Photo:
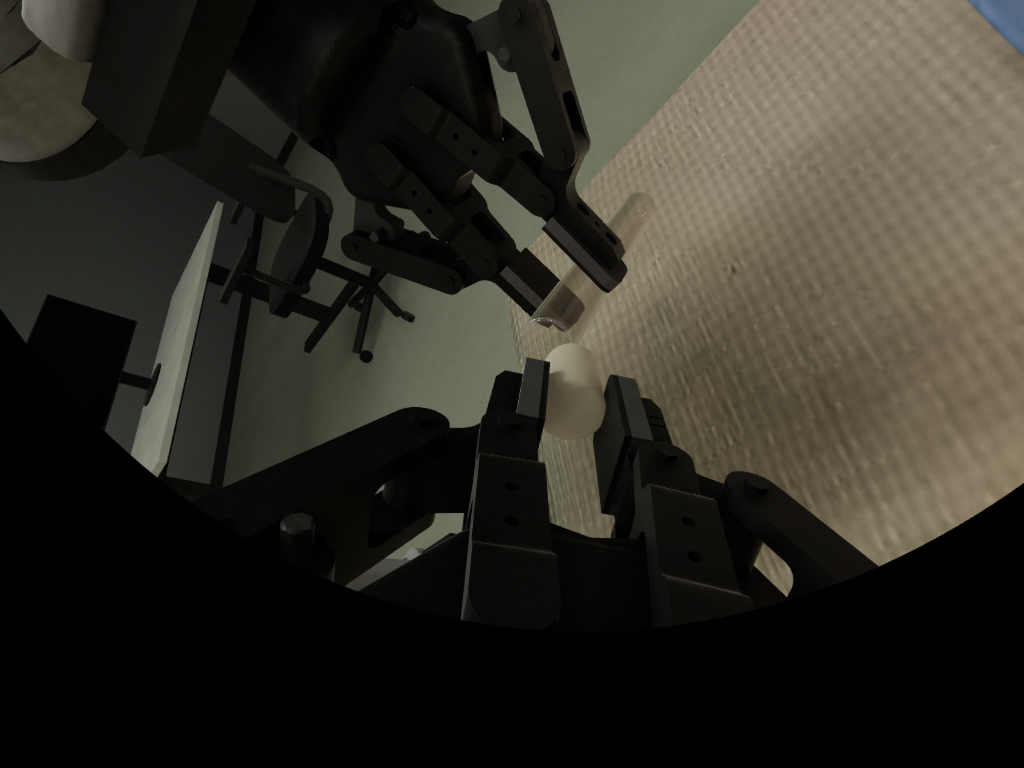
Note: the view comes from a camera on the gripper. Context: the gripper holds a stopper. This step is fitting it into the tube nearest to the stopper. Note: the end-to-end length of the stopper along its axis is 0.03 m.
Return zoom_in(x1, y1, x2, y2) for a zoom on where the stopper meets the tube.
zoom_in(490, 260, 710, 480)
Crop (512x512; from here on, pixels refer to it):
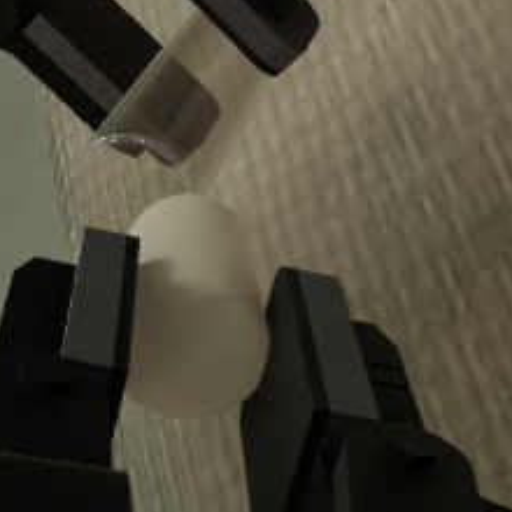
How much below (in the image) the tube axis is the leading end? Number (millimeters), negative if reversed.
-3.8
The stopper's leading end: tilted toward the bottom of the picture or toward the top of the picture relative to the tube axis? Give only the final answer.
Down
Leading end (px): (187, 246)
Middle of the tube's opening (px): (129, 197)
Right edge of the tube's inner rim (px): (186, 206)
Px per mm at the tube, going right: 6.5
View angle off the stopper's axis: 25 deg
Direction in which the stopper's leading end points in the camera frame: [0.08, -0.44, 0.89]
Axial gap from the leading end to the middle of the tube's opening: 18.8 mm
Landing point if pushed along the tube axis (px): (220, 188)
